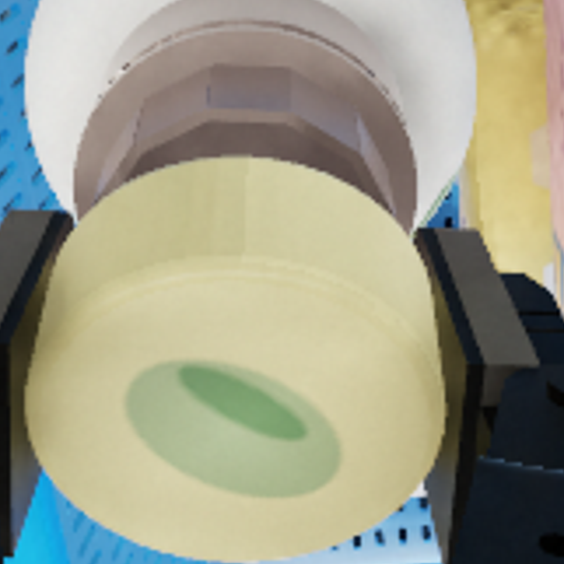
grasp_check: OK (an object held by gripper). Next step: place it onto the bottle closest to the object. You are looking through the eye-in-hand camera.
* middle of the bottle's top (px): [243, 251]
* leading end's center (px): [240, 307]
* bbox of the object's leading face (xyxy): [50, 150, 429, 441]
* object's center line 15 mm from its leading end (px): [235, 409]
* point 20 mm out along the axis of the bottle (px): [238, 344]
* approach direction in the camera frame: [0.00, -0.41, 0.91]
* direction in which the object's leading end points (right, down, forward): [0.01, -0.58, 0.82]
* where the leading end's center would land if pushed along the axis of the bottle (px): [242, 268]
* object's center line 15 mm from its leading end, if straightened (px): [236, 385]
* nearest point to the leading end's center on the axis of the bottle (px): [241, 290]
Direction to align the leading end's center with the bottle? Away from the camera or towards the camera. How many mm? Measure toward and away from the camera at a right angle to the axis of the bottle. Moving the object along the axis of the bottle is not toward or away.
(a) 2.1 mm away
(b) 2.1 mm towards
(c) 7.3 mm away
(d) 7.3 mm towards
b
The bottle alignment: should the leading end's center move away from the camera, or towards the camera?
towards
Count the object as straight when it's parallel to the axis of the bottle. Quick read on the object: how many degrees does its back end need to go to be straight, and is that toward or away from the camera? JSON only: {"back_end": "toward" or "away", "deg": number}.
{"back_end": "toward", "deg": 11}
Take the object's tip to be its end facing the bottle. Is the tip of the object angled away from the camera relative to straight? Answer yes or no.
no
